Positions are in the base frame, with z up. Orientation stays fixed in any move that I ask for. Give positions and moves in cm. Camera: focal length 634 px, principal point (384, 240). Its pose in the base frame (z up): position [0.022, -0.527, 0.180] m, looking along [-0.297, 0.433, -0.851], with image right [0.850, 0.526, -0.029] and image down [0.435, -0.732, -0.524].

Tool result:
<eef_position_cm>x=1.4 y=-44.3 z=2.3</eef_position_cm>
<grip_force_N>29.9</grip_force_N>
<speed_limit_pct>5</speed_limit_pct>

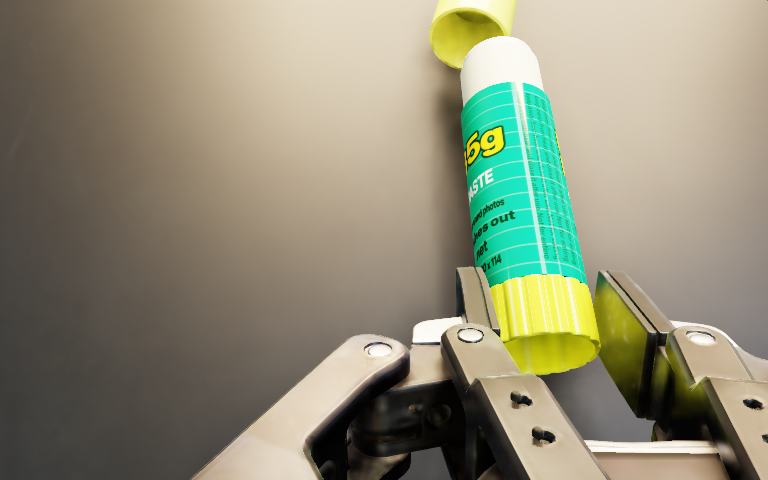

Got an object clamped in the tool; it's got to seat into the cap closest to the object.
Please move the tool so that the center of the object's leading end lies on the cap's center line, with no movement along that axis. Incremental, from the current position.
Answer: x=-1.2 y=-0.4 z=-0.5

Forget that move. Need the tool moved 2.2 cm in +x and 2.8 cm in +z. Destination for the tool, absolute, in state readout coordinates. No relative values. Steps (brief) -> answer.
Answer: Now at x=1.4 y=-44.3 z=2.3
Move by x=2.2 y=0.0 z=2.8
x: 1.4 + 2.2 = 3.6
y: -44.3 + 0.0 = -44.3
z: 2.3 + 2.8 = 5.1
=> x=3.6 y=-44.3 z=5.1

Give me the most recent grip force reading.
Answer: 29.9 N
